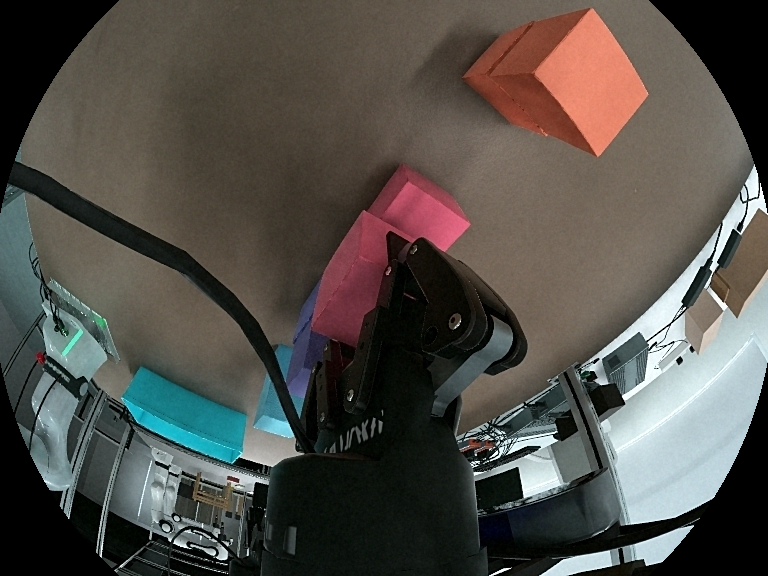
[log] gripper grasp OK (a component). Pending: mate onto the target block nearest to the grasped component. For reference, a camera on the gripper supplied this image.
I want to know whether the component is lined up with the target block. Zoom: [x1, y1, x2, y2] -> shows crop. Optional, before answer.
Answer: [250, 90, 520, 360]
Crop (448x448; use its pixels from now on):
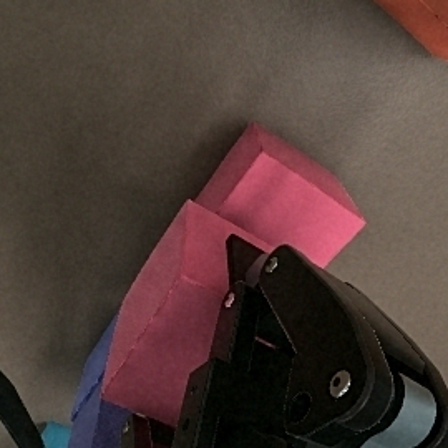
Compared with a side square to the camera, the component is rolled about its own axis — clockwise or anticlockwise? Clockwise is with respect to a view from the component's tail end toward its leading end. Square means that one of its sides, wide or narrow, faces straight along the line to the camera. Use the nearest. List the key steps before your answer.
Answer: Across its leading end, its midline runs from (151, 252) to (264, 311)
Square to the camera, that would run from (144, 281) to (276, 284)
So it's rolled about 31° clockwise
=> Clockwise
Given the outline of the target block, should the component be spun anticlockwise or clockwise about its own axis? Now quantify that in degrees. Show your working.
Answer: Across its leading end, its midline runs from (151, 252) to (264, 311)
Matched to the target block, that would run from (151, 251) to (263, 311)
So it's rolled about 1° anticlockwise
=> Clockwise, 1°
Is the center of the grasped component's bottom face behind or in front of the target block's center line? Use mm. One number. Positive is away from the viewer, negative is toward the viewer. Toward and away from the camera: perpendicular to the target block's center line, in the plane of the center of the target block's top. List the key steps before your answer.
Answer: Leading end at (210, 282), target block at (277, 237)
Gap along the axis ≈ 15.9 mm
Pushed straight on, it lands at (210, 263)
Its miss has a component of 18.1 px away from the viewer
Scale that way ≈ 1.88 px/mm
Offset = 18.1 / 1.88 = 9.6 mm
=> 9.6
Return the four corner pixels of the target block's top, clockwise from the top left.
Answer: (262, 149), (367, 223), (289, 310), (185, 253)
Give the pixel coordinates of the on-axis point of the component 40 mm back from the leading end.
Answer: (209, 344)
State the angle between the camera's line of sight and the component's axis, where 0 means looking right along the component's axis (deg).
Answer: 34°
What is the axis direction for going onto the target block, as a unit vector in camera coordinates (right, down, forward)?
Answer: [-0.02, -0.64, 0.77]
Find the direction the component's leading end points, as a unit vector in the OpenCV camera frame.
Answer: [-0.01, -0.64, 0.77]
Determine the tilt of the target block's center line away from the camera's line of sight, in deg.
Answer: 29°
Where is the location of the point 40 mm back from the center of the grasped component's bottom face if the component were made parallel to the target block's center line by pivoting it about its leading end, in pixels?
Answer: (210, 344)
